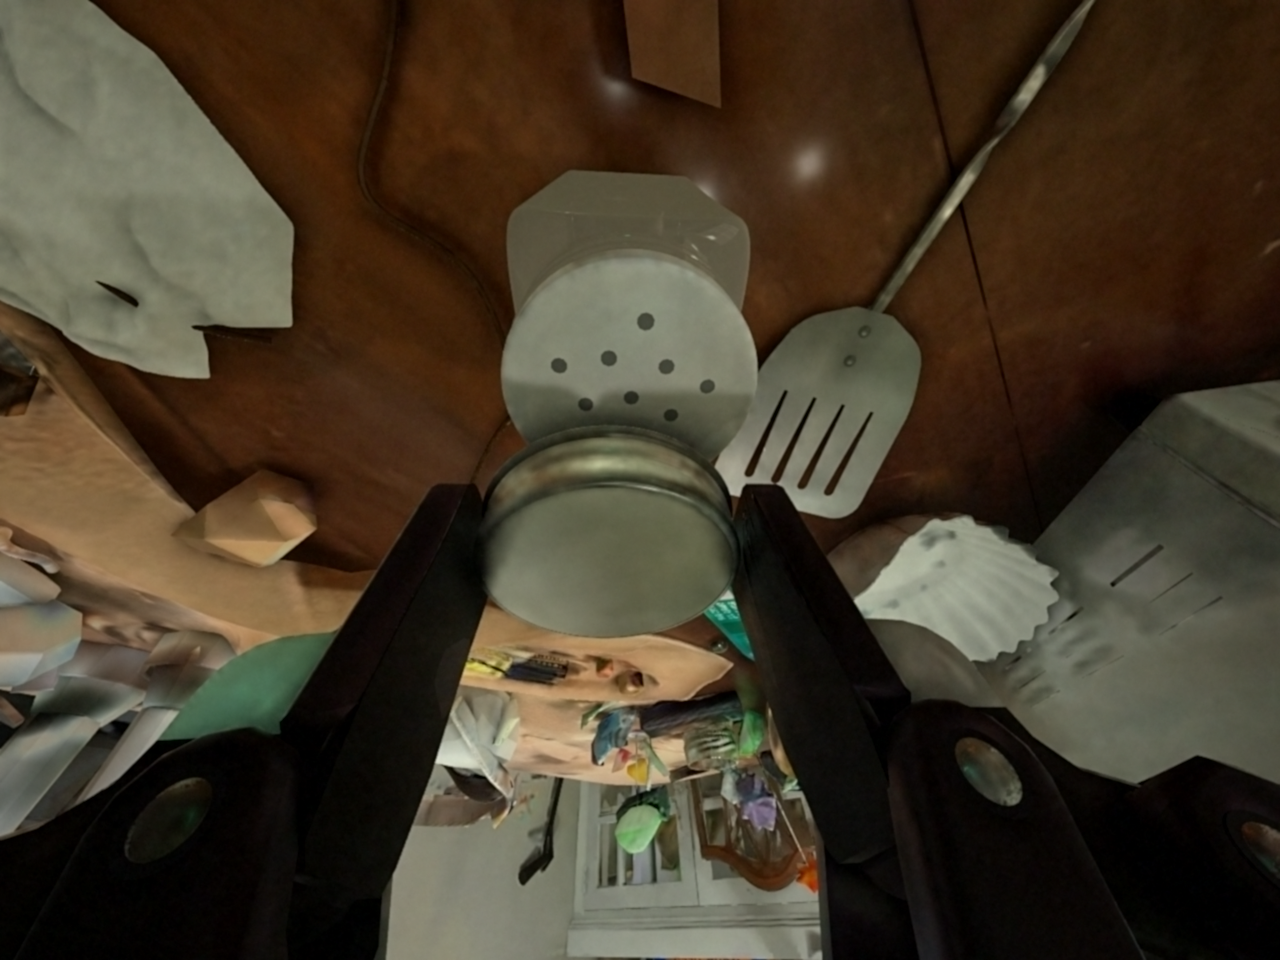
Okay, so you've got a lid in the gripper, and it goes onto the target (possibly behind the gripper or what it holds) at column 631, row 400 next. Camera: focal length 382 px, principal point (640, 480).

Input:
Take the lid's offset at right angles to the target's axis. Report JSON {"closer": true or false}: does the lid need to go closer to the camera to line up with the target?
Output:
{"closer": true}
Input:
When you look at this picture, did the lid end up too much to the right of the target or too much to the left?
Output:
left
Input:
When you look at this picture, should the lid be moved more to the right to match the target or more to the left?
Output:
right
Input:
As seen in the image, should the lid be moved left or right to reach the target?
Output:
Right
